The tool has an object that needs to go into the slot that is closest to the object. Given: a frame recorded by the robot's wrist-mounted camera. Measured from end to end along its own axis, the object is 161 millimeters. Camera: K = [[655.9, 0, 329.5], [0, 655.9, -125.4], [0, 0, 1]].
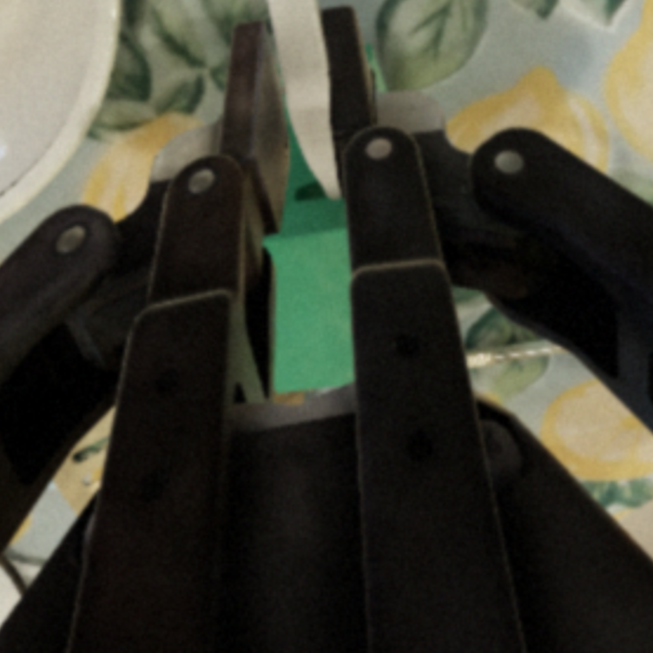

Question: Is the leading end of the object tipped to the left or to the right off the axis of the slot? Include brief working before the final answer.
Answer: Leading end at [336, 195]
50 mm back along its center line: [293, 17]
If it were straight, that would be at [268, 26]
The difference has a component of 26.7 px to the right
At about 4.68 px/mm, that's 26.7 / 4.68 = 5.7 mm
Its tail end leans asin(5.7 / 50) = 7° that way, so its leading end points to the left
Final answer: Left
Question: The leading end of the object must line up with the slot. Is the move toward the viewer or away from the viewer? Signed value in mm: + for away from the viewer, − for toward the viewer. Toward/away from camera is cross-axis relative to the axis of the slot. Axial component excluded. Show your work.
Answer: Leading end at [336, 195], slot at [322, 188]
Gap along the axis ≈ 1.7 mm
Pushed straight in, it lands at [338, 200]
Its miss has a component of 17.7 px toward the viewer
Scale that way ≈ 3.09 px/mm
Offset = 17.7 / 3.09 = 5.7 mm
Final answer: 5.7
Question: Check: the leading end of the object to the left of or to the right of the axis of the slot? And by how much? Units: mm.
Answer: Right, 2.6 mm
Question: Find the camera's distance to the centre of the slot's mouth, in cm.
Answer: 18.1 cm
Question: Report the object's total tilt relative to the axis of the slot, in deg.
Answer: 7 deg
